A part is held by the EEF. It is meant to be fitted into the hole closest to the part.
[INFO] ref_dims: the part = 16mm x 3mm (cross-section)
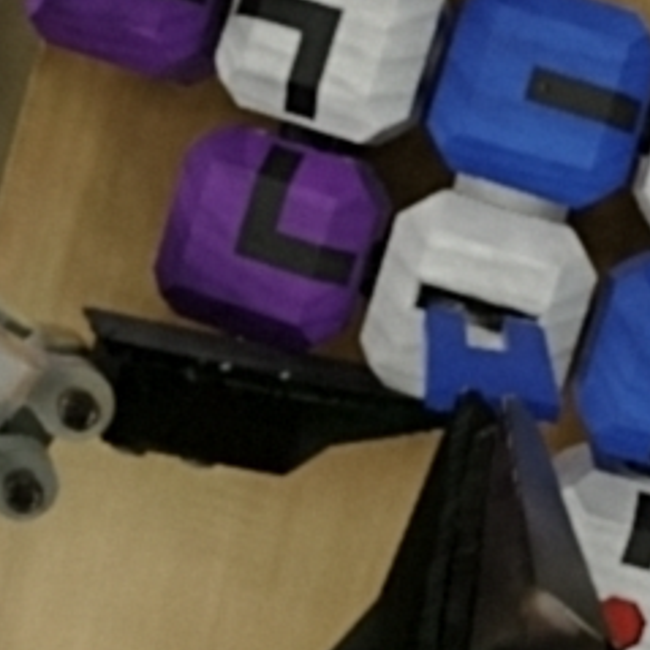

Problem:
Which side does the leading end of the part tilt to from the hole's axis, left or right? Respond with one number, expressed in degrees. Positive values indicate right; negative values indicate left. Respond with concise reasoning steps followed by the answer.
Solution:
Leading end at (481, 316)
20 mm back along its center line: (492, 396)
If it were straight, that would be at (476, 336)
The difference has a component of 15.9 px right
At about 8.54 px/mm, that's 15.9 / 8.54 = 1.9 mm
Its back end leans asin(1.9 / 20) = 5° that way, so its leading end points left
So: -5
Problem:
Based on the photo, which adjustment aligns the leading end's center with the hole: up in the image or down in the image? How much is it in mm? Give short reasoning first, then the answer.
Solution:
Leading end at (481, 316), hole at (475, 312)
Gap along the axis ≈ 3.0 mm
Pushed straight in, it lands at (482, 314)
Its miss has a component of 1.3 px down in the image
Scale that way ≈ 7.29 px/mm
Offset = 1.3 / 7.29 = 0.2 mm
So: up, 0.2 mm
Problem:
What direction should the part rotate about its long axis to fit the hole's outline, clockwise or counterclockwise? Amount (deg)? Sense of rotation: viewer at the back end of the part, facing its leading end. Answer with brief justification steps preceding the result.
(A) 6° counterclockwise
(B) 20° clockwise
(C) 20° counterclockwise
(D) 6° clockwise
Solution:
Across its leading end, its midline runs from (425, 308) to (537, 324)
Matched to the hole, that would run from (427, 303) to (535, 329)
So it's rolled about 6° counterclockwise
So: D
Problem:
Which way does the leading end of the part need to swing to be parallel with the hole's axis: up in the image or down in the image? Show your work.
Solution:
Leading end at (481, 316)
20 mm back along its center line: (492, 396)
If it were straight, that would be at (476, 336)
The difference has a component of 62.4 px down in the image
At about 8.37 px/mm, that's 62.4 / 8.37 = 7.5 mm
Its back end leans asin(7.5 / 20) = 22° that way, so its leading end points up in the image
So: down
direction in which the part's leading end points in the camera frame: [-0.06, -0.31, 0.95]
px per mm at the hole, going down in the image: 7.3
